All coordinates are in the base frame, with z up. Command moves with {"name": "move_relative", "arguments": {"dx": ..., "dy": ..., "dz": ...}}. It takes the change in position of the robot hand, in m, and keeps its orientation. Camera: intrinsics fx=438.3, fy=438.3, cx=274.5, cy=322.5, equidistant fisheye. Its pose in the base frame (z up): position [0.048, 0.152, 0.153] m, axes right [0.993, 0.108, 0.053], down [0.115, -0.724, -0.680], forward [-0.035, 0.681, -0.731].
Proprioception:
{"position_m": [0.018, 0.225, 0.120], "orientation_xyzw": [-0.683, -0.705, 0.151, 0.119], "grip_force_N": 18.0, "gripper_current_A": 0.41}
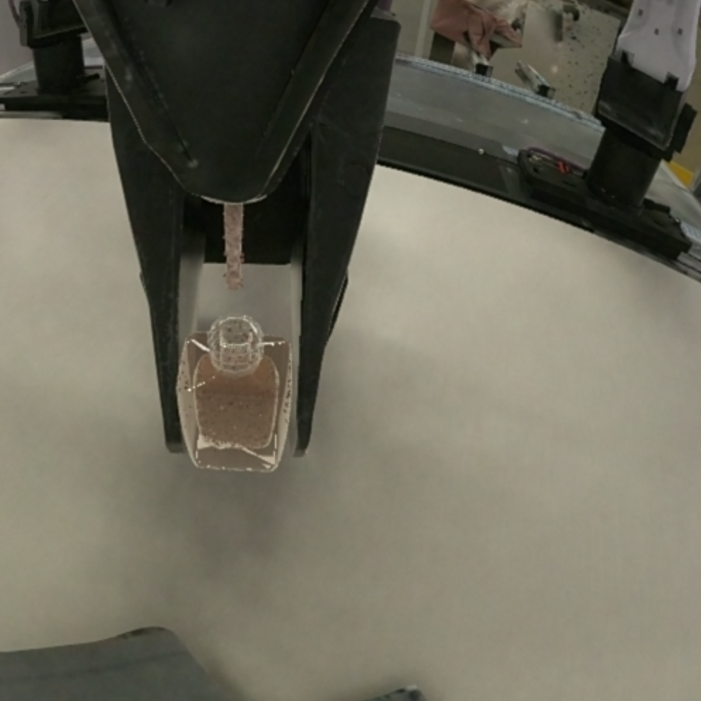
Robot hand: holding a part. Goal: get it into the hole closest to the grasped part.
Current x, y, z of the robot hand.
[0.018, 0.225, 0.120]
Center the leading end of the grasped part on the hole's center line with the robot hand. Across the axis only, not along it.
{"name": "move_relative", "arguments": {"dx": 0.002, "dy": -0.012, "dz": 0.000}}
